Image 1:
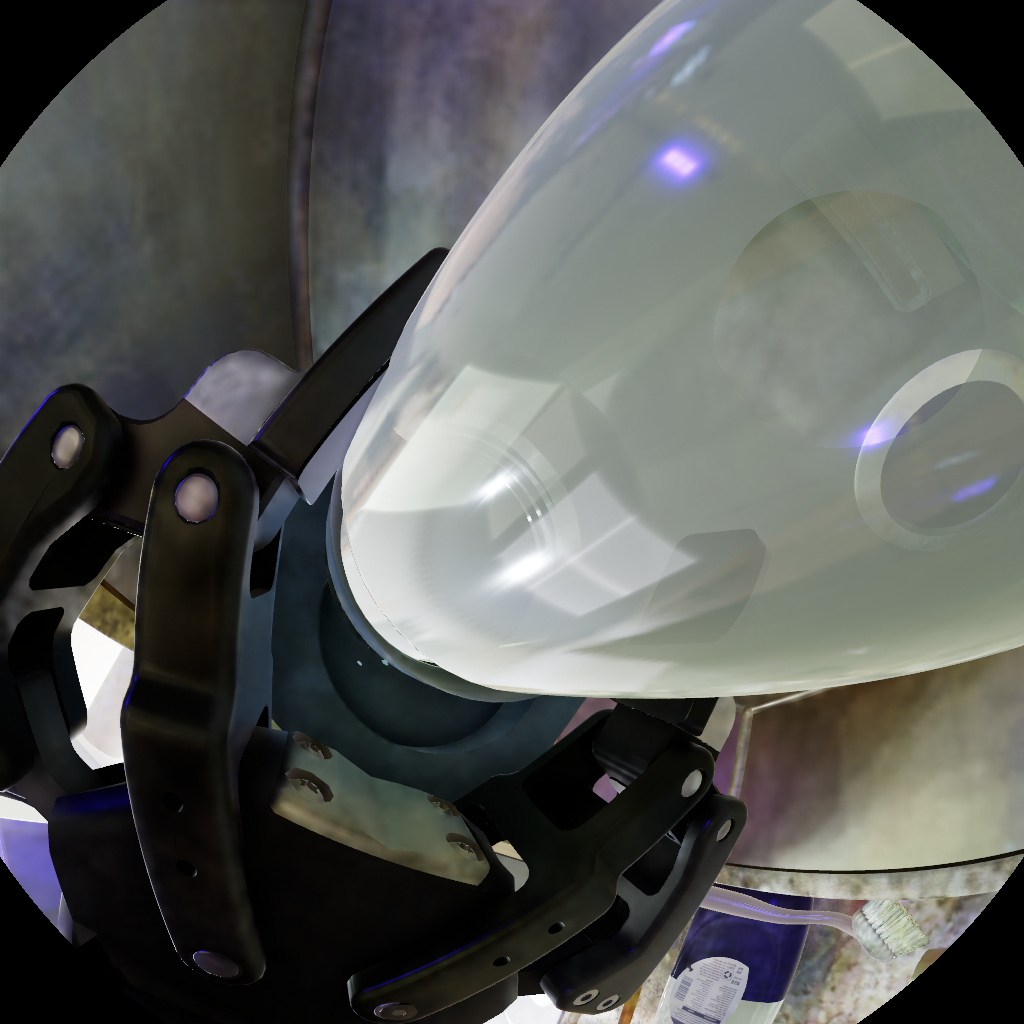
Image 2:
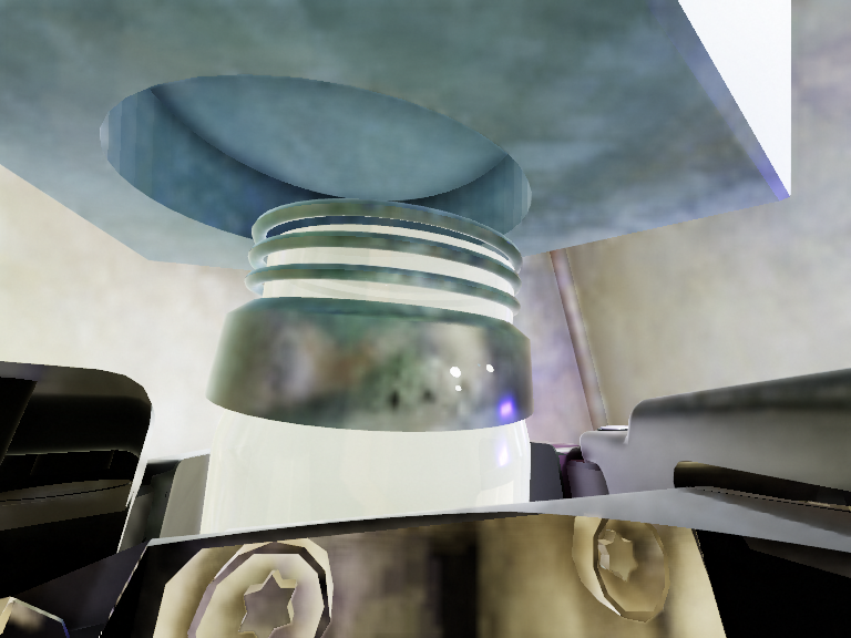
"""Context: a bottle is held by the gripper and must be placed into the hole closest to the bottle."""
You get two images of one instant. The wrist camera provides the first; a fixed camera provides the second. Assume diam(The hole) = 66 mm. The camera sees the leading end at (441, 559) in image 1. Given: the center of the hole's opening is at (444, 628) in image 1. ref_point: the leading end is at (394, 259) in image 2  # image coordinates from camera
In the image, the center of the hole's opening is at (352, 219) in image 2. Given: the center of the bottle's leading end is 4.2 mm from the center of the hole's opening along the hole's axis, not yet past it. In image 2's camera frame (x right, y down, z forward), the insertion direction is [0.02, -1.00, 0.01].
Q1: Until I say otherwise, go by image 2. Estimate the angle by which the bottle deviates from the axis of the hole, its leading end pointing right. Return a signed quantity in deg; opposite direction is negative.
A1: 4
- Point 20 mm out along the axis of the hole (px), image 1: (477, 614)
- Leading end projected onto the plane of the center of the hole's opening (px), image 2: (394, 243)
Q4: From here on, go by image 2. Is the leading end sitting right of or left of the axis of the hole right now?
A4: Right
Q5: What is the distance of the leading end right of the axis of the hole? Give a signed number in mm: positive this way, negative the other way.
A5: 9.3
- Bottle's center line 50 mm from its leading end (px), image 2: (375, 463)
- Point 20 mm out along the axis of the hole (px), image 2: (350, 320)
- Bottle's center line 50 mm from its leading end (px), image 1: (560, 496)
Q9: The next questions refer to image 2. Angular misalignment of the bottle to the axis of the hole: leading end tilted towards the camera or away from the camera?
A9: Away
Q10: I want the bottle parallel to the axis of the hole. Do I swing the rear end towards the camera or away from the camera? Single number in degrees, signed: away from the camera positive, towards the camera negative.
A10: 4
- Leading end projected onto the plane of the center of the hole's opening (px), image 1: (436, 563)
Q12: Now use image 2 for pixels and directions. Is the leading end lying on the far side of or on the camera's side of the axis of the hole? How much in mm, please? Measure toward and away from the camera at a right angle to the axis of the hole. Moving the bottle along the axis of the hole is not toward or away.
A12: Far side, 15.4 mm
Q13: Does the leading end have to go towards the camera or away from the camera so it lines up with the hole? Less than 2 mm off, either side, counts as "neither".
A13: Towards
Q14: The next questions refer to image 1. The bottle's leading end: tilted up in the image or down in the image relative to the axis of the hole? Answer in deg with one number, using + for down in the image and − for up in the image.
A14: -5
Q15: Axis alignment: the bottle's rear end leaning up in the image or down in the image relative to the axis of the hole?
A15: Down
